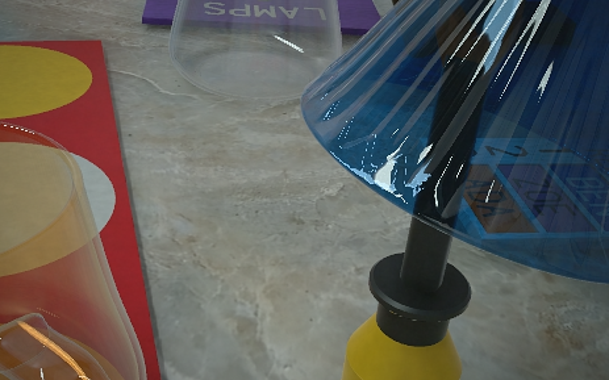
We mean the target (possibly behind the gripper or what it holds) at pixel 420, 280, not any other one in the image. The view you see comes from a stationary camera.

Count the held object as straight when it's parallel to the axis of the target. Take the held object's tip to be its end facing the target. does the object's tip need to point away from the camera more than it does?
yes

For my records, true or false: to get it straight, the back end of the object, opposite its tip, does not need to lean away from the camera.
True

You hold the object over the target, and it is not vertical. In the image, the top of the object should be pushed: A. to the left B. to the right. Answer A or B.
A

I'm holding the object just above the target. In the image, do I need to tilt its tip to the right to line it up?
Yes

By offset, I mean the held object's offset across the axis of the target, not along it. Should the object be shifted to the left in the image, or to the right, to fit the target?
It should be shifted to the left.

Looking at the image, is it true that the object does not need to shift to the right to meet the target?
Yes

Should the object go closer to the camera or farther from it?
Farther
